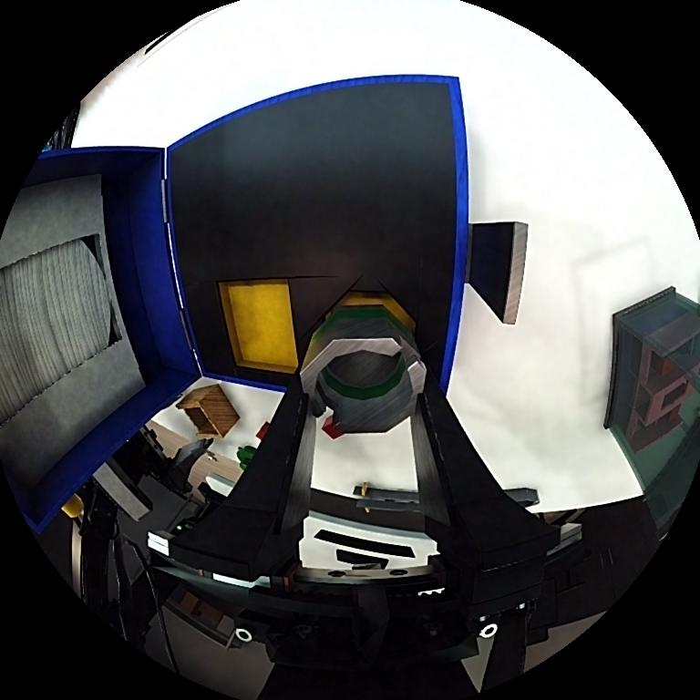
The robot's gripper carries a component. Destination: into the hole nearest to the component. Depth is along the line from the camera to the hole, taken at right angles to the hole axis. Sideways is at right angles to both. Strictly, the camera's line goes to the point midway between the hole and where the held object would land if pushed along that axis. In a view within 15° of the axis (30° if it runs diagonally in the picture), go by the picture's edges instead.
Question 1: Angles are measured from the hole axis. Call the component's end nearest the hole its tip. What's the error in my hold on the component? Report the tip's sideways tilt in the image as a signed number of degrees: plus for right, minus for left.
-13°

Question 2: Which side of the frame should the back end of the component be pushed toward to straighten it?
Left
